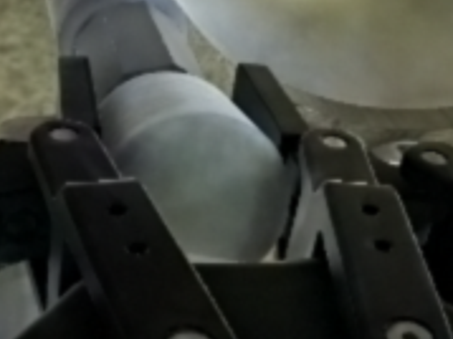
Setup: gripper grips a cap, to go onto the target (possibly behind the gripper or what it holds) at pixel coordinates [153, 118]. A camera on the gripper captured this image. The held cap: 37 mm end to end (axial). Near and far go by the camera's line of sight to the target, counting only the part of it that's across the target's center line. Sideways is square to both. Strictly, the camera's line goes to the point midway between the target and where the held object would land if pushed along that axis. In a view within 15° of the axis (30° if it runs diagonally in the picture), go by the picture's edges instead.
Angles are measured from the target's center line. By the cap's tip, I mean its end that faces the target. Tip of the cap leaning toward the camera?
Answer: No

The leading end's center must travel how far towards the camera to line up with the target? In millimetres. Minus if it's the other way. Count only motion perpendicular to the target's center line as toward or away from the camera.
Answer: -2.3

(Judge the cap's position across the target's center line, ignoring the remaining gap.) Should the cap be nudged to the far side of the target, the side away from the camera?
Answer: Yes

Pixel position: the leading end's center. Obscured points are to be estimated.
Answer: [163, 147]

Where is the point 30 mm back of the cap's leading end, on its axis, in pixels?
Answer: [188, 194]

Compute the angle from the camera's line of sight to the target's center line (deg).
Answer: 38 deg

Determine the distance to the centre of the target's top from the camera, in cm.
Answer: 17.8 cm

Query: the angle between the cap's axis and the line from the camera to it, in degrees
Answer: 19 deg

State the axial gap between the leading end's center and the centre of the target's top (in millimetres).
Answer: 13.8 mm

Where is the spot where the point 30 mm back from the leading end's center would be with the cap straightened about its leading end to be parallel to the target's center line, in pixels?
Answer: [198, 242]

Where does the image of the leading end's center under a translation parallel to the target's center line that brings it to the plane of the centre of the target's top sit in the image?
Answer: [150, 111]
